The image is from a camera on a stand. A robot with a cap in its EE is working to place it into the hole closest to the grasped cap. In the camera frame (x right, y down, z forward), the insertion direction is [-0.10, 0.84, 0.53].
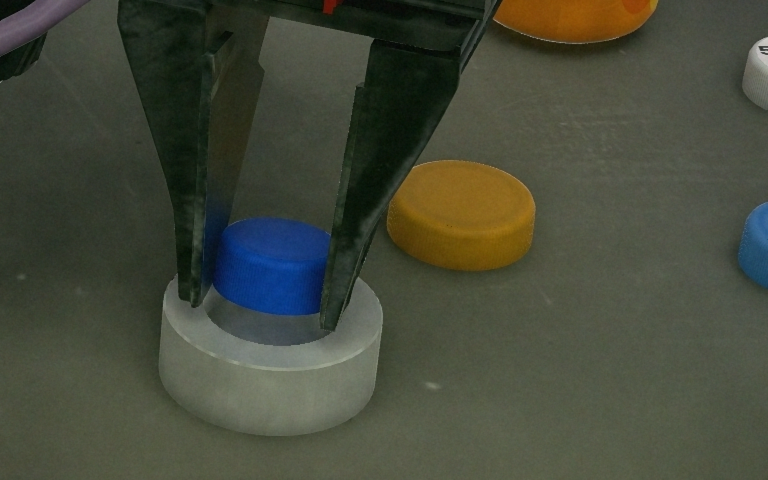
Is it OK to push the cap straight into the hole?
No. Tilt the cap's upper end 2° left and 10° towards the camera, pivoting on its leading end. Then slide it straight in.
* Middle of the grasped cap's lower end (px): [275, 289]
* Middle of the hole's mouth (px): [273, 305]
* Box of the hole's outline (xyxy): [203, 267, 343, 345]
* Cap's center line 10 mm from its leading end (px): [280, 251]
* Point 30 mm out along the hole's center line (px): [284, 202]
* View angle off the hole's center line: 57°
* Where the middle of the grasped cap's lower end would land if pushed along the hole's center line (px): [273, 304]
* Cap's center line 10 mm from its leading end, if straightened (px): [278, 254]
